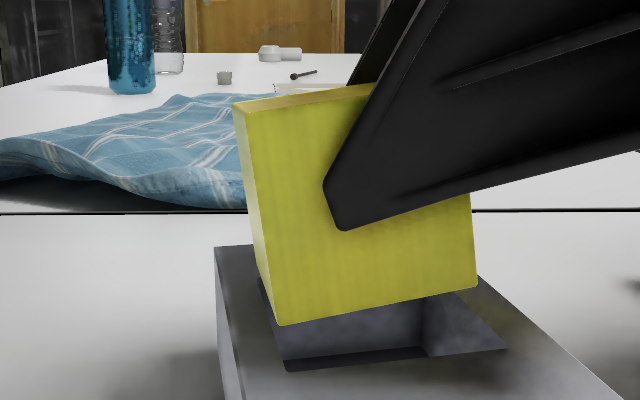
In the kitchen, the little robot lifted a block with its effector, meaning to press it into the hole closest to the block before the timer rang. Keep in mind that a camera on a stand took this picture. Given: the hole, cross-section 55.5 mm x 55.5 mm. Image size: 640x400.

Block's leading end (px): (355, 275)
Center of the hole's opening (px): (368, 308)
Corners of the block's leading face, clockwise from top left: (256, 266), (411, 237), (479, 287), (278, 328)
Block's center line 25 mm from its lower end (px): (344, 187)
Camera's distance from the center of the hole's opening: 18.1 cm
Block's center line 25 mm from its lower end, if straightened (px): (357, 187)
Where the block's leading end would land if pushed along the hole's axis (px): (354, 305)
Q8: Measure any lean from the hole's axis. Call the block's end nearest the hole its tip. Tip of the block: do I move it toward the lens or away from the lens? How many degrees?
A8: Away from the lens, 3°
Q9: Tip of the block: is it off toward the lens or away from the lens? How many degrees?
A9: Toward the lens, 3°
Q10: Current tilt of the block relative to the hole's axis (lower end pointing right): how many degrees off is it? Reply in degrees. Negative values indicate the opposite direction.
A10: 8
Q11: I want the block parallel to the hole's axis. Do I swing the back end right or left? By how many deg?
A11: 8° right
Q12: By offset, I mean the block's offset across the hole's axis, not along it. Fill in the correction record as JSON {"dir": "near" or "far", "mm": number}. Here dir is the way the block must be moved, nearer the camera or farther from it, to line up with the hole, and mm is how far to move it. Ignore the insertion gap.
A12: {"dir": "near", "mm": 2.0}
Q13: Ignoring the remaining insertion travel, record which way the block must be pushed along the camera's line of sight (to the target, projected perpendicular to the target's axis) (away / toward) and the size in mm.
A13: Toward, 2.0 mm
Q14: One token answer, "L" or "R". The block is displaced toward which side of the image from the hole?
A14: L
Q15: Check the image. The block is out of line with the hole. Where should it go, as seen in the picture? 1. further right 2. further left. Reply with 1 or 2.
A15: 1
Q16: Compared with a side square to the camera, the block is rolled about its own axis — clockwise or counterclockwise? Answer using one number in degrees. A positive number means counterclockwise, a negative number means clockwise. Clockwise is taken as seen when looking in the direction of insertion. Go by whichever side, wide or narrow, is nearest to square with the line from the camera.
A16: 12
